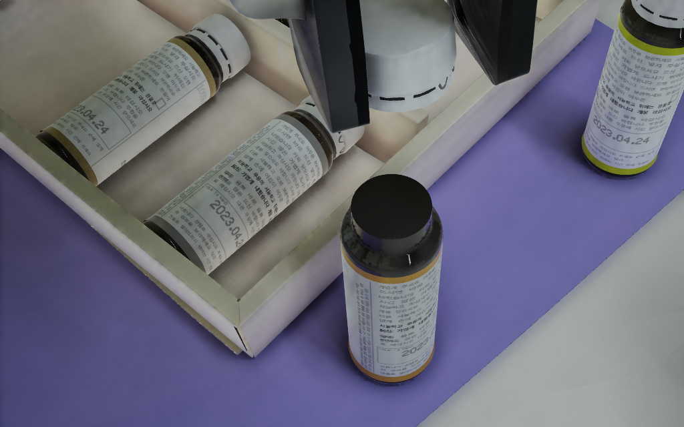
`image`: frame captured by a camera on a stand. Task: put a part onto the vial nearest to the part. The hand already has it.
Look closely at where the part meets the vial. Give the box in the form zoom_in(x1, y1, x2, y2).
zoom_in(210, 0, 530, 320)
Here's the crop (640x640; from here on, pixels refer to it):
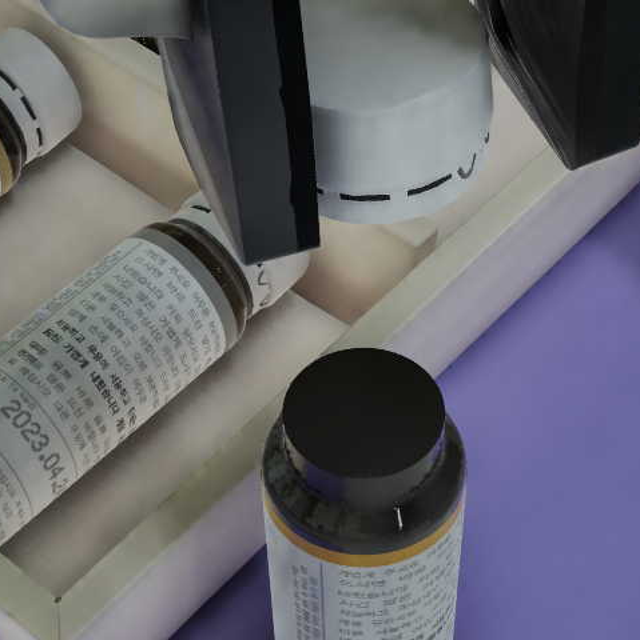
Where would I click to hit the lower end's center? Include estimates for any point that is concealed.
[379, 153]
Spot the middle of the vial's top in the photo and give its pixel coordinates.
[363, 410]
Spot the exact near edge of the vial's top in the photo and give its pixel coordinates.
[362, 479]
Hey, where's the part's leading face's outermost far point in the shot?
[380, 87]
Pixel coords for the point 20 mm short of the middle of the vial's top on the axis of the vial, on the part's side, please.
[364, 296]
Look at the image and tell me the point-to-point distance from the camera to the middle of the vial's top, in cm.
19.1 cm
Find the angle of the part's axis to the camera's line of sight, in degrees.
51°
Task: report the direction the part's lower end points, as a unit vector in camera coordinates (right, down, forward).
[0.11, 0.66, 0.74]
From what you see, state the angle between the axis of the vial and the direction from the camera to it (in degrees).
36°
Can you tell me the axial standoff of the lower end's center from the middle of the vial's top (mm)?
35.7 mm
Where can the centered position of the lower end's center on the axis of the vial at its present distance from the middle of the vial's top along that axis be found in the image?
[365, 190]
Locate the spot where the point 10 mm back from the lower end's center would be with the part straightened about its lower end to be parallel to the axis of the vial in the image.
[380, 76]
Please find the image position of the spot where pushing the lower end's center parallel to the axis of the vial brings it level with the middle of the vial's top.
[375, 376]
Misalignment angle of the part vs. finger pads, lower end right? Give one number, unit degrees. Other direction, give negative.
1
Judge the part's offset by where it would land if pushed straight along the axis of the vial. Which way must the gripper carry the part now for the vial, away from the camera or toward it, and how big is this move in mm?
Toward the camera, 4.9 mm.
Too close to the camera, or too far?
Too far.
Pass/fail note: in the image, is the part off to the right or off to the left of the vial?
Off to the right
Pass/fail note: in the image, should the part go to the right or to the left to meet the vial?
To the left
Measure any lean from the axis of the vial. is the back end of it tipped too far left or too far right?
left
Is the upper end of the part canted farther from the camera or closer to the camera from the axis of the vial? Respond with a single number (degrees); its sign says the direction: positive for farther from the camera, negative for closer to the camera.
6
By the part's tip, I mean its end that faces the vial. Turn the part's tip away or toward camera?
away
